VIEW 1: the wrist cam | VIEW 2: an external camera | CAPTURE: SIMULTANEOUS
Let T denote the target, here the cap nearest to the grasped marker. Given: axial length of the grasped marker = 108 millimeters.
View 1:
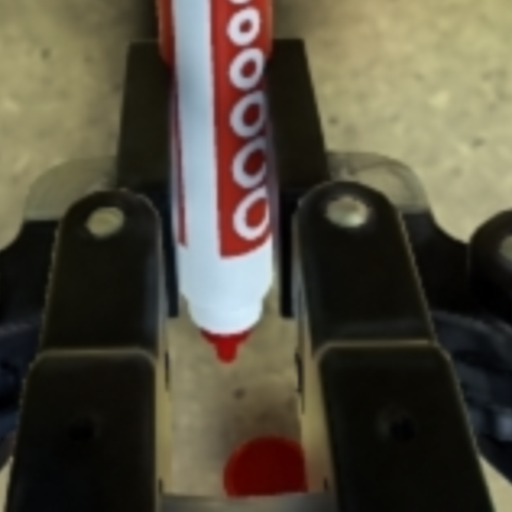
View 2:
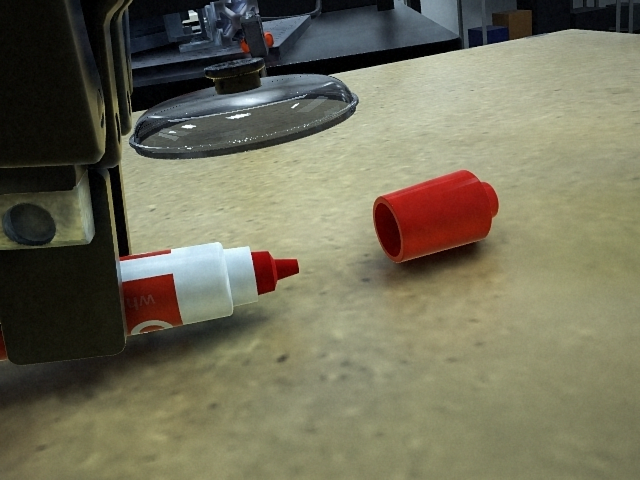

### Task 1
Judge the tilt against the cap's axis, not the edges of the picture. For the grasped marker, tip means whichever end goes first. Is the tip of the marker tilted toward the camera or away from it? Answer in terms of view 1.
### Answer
away
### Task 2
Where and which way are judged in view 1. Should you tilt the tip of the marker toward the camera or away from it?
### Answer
toward
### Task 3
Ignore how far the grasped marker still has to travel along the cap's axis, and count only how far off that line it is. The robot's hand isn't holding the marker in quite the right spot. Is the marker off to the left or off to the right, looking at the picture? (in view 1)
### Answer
It's off to the left.
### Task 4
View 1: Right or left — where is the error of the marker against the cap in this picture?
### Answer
Left
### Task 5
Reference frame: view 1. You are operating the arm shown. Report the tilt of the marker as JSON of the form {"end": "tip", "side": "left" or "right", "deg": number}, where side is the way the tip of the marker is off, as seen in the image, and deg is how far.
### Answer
{"end": "tip", "side": "left", "deg": 8}
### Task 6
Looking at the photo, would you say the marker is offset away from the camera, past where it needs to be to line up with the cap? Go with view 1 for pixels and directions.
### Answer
Yes
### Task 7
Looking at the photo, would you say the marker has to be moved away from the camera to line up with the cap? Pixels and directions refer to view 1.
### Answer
No
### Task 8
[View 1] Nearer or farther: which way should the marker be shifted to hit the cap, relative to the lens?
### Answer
Nearer
